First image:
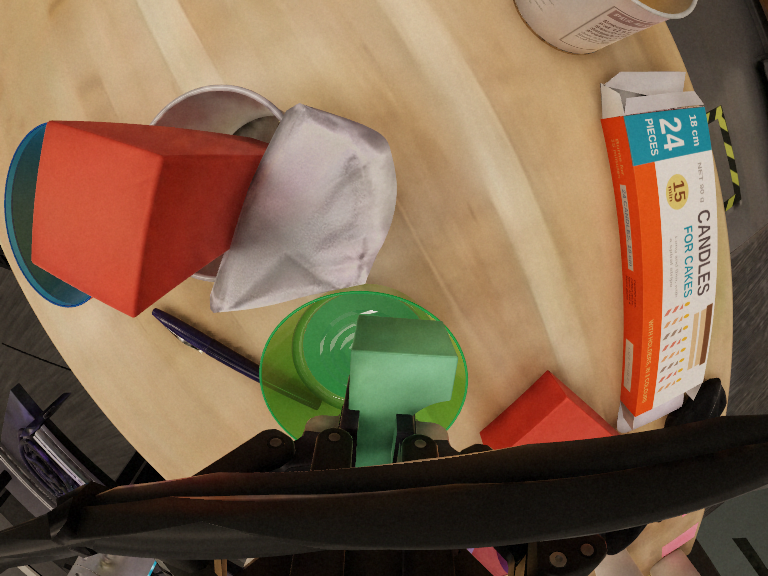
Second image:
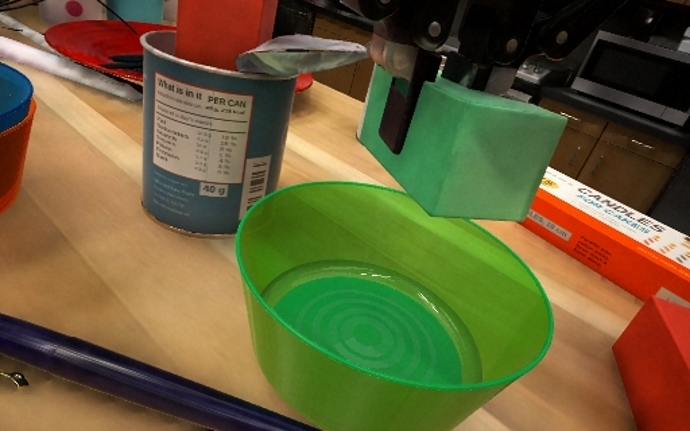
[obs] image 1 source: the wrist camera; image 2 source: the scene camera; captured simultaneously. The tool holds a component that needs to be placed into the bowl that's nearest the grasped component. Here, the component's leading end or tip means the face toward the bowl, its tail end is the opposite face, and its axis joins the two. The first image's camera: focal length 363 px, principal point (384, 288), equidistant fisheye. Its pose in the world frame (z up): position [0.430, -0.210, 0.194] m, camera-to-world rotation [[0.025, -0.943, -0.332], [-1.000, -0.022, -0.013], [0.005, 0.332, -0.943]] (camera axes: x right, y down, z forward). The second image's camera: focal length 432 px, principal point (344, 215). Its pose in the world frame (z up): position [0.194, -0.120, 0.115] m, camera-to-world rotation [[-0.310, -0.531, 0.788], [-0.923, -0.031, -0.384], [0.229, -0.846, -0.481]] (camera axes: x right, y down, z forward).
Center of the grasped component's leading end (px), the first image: (393, 390)
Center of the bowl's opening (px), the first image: (362, 391)
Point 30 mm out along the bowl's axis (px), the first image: (359, 426)
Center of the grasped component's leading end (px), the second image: (429, 176)
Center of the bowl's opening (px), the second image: (396, 254)
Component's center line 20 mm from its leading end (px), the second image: (444, 128)
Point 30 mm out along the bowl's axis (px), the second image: (420, 185)
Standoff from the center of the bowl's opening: 25.0 mm
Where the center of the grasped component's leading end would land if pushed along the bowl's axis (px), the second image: (410, 228)
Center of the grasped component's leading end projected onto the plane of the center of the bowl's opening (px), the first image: (392, 363)

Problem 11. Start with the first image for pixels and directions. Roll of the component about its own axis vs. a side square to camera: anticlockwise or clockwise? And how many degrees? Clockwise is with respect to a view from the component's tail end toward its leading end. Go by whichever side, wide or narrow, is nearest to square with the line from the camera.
Clockwise, 7 deg

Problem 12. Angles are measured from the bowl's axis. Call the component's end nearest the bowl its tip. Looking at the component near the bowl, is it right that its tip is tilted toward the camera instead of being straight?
No

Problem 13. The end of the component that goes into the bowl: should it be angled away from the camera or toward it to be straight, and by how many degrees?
Toward the camera, 4°

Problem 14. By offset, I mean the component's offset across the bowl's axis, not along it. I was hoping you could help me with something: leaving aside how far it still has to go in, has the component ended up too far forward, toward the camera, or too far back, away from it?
forward

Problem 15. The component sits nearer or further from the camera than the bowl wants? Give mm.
Nearer, 19.0 mm.

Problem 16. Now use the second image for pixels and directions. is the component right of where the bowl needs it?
yes

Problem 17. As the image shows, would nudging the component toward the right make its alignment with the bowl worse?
Yes
